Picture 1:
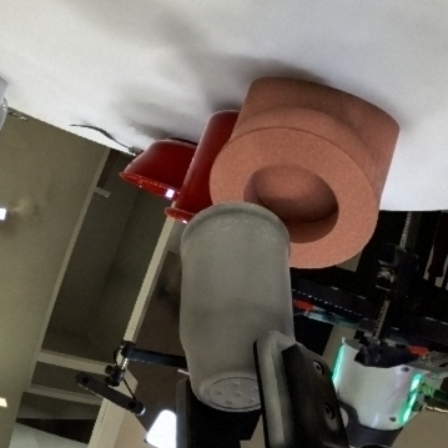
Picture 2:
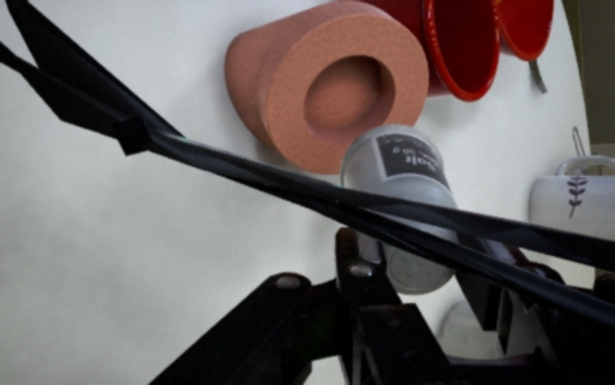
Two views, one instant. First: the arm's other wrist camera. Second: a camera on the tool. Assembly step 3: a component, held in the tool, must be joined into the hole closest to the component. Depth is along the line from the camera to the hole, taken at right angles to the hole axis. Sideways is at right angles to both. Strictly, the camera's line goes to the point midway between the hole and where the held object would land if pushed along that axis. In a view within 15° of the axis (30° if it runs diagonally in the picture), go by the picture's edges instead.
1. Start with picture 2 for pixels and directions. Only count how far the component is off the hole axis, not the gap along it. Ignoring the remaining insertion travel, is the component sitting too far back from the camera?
Yes.

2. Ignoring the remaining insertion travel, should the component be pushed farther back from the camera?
No.

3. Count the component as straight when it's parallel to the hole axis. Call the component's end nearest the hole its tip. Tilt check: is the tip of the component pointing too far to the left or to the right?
right

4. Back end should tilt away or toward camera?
away
